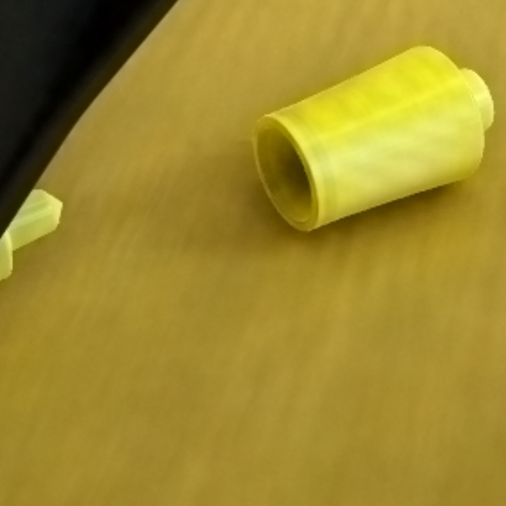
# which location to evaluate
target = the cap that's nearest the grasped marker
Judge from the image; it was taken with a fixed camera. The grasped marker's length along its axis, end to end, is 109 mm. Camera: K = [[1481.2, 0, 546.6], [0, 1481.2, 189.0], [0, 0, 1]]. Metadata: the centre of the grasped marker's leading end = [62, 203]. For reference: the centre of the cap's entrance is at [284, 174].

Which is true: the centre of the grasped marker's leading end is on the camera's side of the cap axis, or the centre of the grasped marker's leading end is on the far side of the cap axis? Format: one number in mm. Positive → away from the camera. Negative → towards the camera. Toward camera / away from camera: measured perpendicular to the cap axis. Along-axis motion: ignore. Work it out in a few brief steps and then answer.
Leading end at [62, 203], cap at [284, 174]
Gap along the axis ≈ 25.7 mm
Pushed straight in, it lands at [251, 132]
Its miss has a component of 14.8 px away from the camera
Scale that way ≈ 3.13 px/mm
Offset = 14.8 / 3.13 = 4.7 mm
So: 4.7
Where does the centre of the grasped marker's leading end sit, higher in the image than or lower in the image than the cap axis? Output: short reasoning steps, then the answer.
Leading end at [62, 203], cap at [284, 174]
Gap along the axis ≈ 25.7 mm
Pushed straight in, it lands at [251, 132]
Its miss has a component of 51.6 px up in the image
Scale that way ≈ 7.87 px/mm
Offset = 51.6 / 7.87 = 6.6 mm
So: Higher
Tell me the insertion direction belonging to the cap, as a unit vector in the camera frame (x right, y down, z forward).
[0.77, -0.35, 0.54]
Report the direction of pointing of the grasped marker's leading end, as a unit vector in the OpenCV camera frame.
[0.76, -0.35, 0.56]
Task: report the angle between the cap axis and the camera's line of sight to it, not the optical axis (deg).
66°
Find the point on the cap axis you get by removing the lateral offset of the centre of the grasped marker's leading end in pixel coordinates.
[94, 250]
